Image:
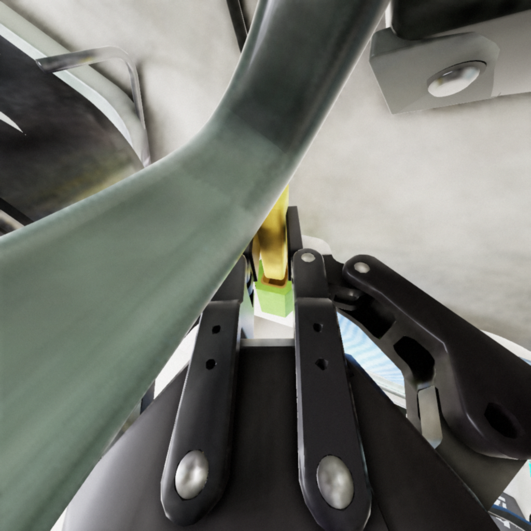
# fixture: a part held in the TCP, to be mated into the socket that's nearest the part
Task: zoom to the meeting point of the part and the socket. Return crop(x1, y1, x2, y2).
crop(180, 190, 330, 340)
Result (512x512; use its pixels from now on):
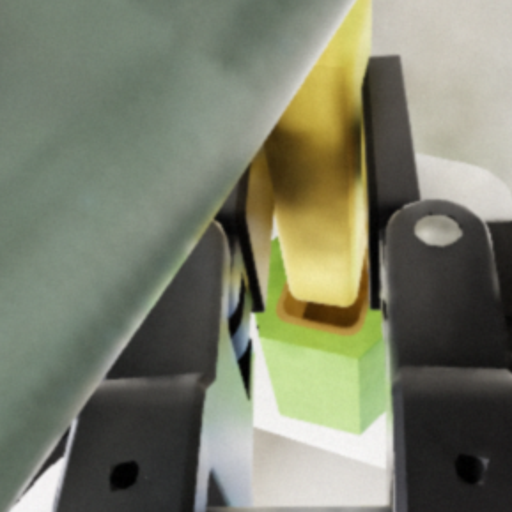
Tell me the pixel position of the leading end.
[329, 265]
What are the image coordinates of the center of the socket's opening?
[331, 278]
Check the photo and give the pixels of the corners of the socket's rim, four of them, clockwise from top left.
[309, 233], [379, 245], [355, 330], [278, 314]
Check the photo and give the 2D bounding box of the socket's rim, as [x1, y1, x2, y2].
[278, 233, 379, 330]
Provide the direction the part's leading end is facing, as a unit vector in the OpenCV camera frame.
[0.09, 0.51, 0.86]
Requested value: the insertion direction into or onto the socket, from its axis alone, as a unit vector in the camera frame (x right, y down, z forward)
[0.10, 0.61, 0.78]
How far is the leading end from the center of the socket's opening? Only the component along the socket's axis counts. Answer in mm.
1.2 mm
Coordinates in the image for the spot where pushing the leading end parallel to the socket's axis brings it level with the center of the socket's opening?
[330, 268]
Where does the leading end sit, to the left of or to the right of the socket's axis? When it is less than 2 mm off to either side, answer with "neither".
neither
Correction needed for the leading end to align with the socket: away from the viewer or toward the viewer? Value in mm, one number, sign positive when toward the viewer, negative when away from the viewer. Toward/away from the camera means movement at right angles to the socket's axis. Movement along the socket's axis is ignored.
3.1
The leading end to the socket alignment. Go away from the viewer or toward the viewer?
Toward
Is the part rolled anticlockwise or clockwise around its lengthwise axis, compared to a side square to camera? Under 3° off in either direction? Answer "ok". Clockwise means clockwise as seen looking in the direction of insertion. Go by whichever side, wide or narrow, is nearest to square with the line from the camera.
Clockwise
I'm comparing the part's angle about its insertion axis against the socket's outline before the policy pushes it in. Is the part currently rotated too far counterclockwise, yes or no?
Yes.
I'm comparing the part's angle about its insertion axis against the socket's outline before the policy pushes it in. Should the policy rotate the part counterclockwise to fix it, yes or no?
No.
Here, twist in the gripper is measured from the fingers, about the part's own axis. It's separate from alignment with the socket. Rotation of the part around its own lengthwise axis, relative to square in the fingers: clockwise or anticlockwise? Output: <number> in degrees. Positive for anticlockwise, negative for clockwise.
-11
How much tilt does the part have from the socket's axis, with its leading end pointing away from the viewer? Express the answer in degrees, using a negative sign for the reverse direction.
7
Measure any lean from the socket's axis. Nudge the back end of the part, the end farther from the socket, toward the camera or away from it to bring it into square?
Away from it
